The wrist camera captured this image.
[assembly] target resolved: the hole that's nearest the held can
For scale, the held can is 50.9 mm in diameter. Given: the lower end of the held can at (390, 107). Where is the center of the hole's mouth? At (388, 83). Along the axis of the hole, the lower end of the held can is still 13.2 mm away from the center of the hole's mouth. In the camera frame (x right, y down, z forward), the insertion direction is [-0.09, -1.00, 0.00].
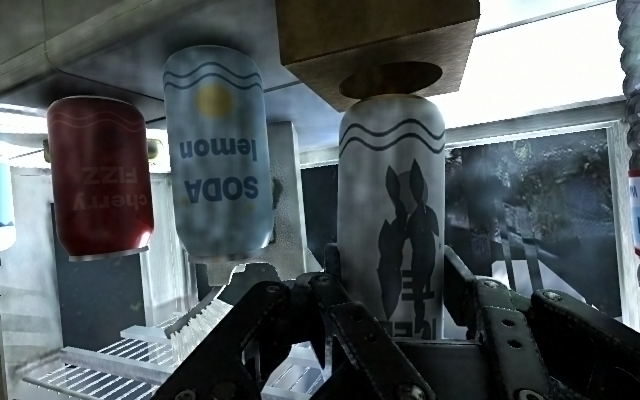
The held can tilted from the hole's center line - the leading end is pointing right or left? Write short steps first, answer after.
Leading end at (390, 107)
50 mm back along its center line: (389, 207)
If it were straight, that would be at (399, 207)
The difference has a component of 10.1 px left
At about 2.07 px/mm, that's 10.1 / 2.07 = 4.9 mm
Its back end leans asin(4.9 / 50) = 6° that way, so its leading end points right
Final answer: Right
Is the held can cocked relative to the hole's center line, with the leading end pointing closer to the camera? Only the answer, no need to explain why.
No
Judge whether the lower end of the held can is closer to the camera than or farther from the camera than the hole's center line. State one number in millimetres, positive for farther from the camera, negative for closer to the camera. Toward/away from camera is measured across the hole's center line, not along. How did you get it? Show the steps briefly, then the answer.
Leading end at (390, 107), hole at (388, 83)
Gap along the axis ≈ 13.2 mm
Pushed straight in, it lands at (388, 80)
Its miss has a component of 2.8 px closer to the camera
Scale that way ≈ 0.67 px/mm
Offset = 2.8 / 0.67 = 4.2 mm
Final answer: -4.2
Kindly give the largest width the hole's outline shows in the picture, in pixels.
105 px
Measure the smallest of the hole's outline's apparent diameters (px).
34 px
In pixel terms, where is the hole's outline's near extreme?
(387, 63)
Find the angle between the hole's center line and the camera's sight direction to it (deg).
72°
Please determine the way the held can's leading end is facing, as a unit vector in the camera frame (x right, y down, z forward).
[0.02, -1.00, 0.03]
